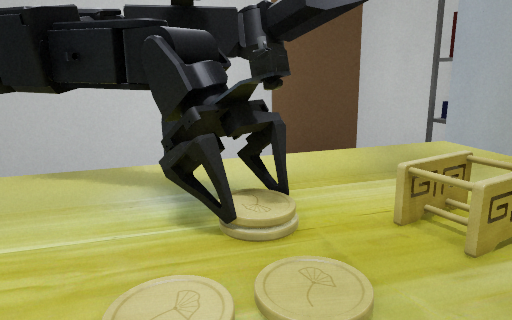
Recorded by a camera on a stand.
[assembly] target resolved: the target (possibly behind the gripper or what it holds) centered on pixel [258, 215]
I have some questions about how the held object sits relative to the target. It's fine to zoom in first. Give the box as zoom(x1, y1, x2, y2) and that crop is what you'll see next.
zoom(170, 120, 330, 280)
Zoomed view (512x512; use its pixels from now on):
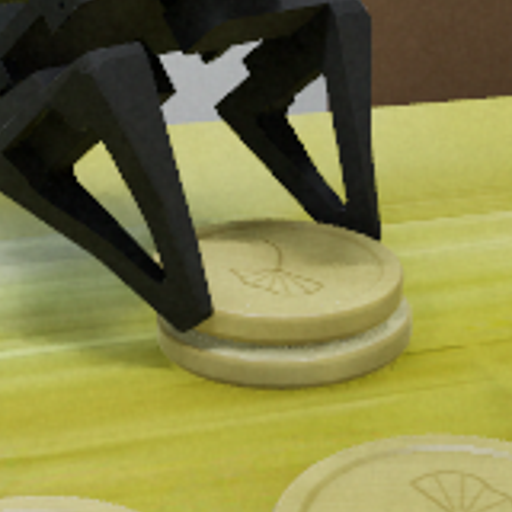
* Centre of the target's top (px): (284,306)
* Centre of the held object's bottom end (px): (276,290)
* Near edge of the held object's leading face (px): (276,347)
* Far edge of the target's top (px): (282,261)
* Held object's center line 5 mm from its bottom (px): (276,275)
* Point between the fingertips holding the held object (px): (289,283)
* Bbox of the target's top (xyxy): [157, 261, 410, 360]
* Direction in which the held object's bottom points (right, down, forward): [-0.03, 0.96, 0.28]
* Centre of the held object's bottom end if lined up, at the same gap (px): (283,296)
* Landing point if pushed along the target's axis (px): (276,299)
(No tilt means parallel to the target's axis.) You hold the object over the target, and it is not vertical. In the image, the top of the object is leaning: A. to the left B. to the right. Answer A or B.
B
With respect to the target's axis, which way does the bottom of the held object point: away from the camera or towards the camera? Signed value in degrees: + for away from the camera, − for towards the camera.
2
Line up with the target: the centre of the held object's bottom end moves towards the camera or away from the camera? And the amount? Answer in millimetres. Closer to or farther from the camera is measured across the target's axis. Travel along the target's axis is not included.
Unclear from this view: probably between 12 mm towards and 1 mm towards. I'd look again from closer, or from another side.
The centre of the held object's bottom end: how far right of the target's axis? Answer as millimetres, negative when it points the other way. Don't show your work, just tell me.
-2
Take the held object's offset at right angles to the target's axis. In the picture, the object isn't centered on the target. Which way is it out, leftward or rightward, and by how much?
Leftward, 2 mm
